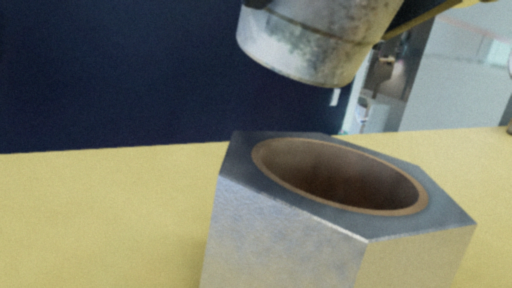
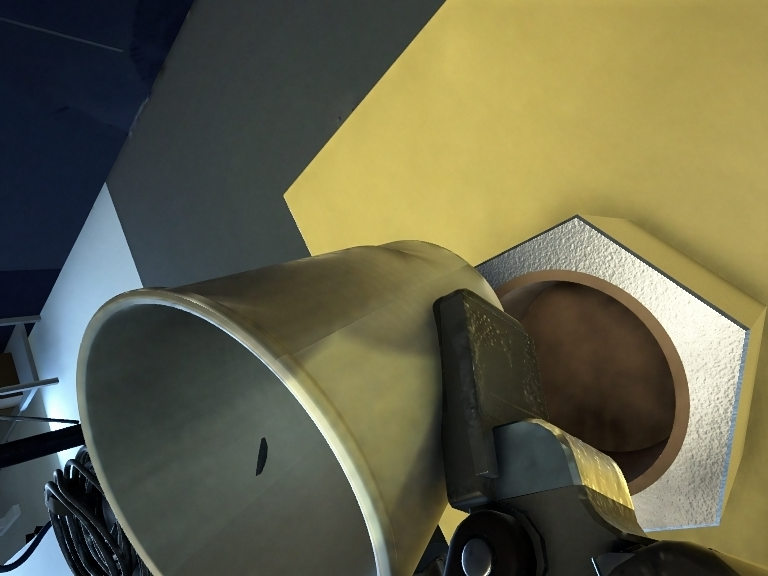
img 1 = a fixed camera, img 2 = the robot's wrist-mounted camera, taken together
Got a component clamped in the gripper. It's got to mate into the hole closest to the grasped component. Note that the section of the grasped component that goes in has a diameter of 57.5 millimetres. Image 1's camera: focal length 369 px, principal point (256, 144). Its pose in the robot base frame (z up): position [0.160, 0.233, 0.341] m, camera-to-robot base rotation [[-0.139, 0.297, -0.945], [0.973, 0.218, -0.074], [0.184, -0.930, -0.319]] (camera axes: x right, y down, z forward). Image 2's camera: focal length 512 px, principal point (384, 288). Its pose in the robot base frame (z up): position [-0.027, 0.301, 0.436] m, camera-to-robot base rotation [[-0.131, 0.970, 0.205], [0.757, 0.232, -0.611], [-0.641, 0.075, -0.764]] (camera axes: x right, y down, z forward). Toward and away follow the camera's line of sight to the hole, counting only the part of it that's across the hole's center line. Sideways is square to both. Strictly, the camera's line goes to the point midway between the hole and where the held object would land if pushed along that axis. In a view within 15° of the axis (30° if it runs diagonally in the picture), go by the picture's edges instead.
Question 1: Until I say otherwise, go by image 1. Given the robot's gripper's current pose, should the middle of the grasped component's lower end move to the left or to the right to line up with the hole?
Right

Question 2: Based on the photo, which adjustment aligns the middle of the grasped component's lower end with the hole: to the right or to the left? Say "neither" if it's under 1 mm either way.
Right

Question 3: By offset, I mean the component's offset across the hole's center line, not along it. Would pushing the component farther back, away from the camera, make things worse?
Yes

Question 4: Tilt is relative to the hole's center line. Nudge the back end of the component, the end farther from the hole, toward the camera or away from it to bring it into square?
Away from it

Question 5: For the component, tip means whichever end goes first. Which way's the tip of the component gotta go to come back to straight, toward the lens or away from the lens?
Toward

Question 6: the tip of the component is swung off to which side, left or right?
left

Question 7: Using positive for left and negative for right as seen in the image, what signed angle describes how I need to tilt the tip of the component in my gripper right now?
-10°
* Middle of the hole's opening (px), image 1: (336, 168)
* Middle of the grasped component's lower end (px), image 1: (292, 59)
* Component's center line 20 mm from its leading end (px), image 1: (312, 9)
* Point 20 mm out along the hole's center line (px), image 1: (350, 119)
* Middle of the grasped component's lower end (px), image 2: (423, 329)
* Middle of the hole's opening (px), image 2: (558, 385)
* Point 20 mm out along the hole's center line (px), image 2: (529, 402)
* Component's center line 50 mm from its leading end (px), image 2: (299, 427)
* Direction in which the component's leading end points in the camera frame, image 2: [0.52, -0.29, 0.81]
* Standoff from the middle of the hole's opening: 35.6 mm
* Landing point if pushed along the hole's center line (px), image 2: (489, 314)
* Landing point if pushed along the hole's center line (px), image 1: (274, 143)
